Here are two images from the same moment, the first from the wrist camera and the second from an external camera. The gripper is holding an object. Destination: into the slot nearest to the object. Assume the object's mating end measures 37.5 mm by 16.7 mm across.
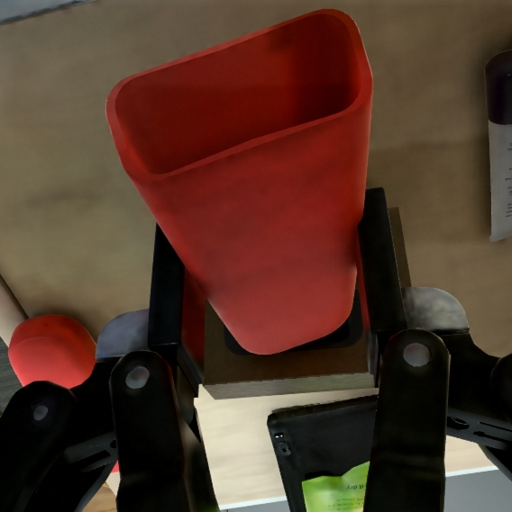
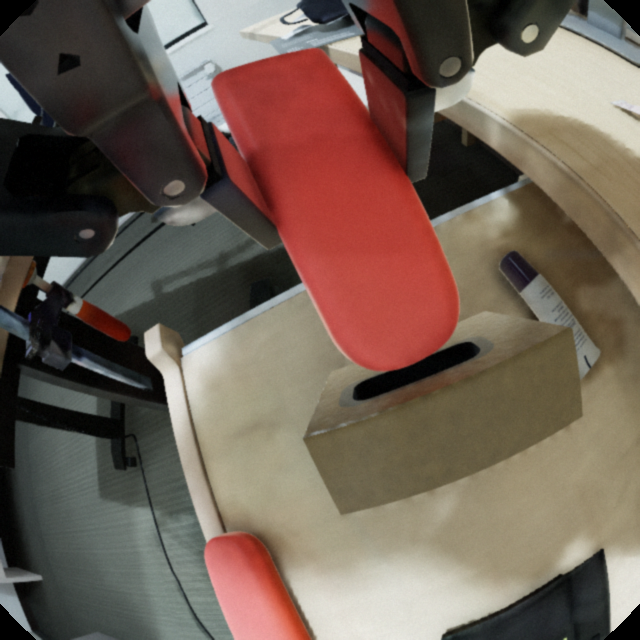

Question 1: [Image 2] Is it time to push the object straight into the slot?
Not yet. Tilt the object's back end 3° right and 3° to the near side, pivoting on its leading end. Roll it 15° clockwise, as seen from its back end. Move the object 1 mm left and 4 mm to the far side. Then slide it straight in.

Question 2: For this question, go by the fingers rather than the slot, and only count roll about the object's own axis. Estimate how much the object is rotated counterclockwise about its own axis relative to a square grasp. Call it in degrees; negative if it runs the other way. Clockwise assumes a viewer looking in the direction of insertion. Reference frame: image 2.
16

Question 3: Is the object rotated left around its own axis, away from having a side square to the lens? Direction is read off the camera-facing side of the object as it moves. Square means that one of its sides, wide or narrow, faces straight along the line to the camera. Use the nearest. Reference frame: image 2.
No
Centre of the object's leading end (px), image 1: (294, 326)
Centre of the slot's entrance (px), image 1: (293, 319)
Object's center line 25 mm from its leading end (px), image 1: (287, 296)
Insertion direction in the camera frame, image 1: [0.09, 0.35, 0.93]
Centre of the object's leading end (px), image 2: (414, 358)
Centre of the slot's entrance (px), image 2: (416, 369)
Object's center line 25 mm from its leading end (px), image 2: (377, 272)
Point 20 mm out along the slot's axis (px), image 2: (392, 303)
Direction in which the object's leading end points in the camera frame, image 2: [0.40, 0.91, -0.03]
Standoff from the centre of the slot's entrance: 4 mm
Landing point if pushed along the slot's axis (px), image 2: (419, 372)
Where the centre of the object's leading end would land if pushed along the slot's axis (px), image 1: (295, 329)

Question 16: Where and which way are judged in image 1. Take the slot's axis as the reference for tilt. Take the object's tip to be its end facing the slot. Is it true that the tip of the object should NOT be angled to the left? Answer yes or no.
no

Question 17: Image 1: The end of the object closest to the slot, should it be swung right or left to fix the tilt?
It should be swung left.
